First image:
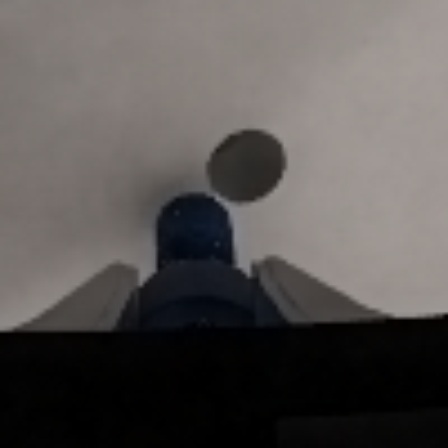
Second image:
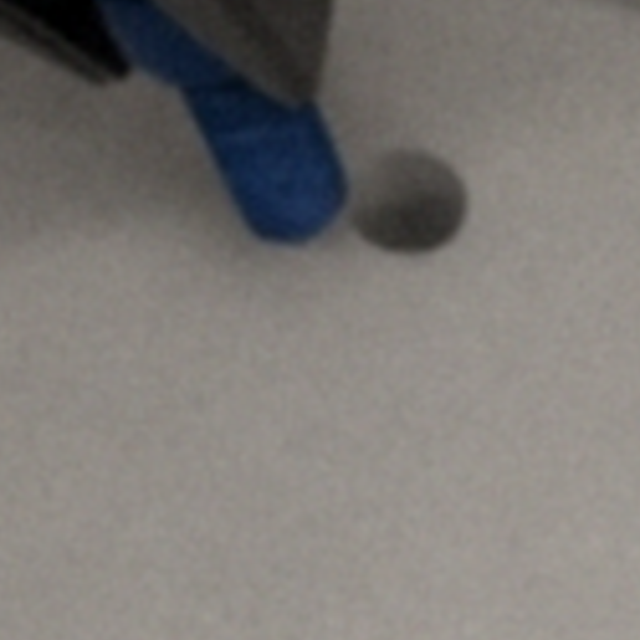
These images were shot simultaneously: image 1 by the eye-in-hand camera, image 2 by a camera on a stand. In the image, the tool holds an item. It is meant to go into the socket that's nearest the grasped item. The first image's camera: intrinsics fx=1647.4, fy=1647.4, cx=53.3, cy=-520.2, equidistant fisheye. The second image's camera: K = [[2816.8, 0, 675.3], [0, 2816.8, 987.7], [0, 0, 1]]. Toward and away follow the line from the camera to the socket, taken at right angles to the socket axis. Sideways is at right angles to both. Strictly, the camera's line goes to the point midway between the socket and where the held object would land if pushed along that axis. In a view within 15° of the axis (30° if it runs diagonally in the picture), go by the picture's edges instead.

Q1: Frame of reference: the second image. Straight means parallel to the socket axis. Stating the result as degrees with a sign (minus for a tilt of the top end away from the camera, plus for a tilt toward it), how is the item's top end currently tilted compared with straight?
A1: -5°

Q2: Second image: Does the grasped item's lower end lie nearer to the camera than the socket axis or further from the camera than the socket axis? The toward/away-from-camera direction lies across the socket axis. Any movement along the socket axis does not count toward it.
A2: nearer

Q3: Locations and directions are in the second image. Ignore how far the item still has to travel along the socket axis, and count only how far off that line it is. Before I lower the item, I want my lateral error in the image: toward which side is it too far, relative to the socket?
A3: The left.

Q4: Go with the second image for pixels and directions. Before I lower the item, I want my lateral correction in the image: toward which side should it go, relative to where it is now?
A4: The right.

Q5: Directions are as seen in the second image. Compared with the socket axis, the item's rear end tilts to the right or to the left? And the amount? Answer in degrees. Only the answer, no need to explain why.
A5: left, 15 degrees

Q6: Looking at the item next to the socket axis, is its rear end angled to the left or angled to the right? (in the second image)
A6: left
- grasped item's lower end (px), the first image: (192, 224)
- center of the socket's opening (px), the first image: (246, 167)
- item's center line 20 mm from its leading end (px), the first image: (197, 311)
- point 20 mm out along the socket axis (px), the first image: (310, 241)
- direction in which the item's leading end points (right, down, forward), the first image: [0.06, 0.00, 1.00]
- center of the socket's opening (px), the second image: (406, 200)
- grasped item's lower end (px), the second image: (294, 196)
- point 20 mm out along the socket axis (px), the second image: (409, 36)
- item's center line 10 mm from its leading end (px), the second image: (254, 109)
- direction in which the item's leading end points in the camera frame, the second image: [0.16, 0.36, 0.92]
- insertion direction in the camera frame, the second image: [-0.10, 0.30, 0.95]
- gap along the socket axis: 3.5 mm
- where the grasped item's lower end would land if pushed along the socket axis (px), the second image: (295, 222)
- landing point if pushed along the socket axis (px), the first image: (183, 211)

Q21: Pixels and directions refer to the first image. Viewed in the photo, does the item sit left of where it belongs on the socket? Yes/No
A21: Yes
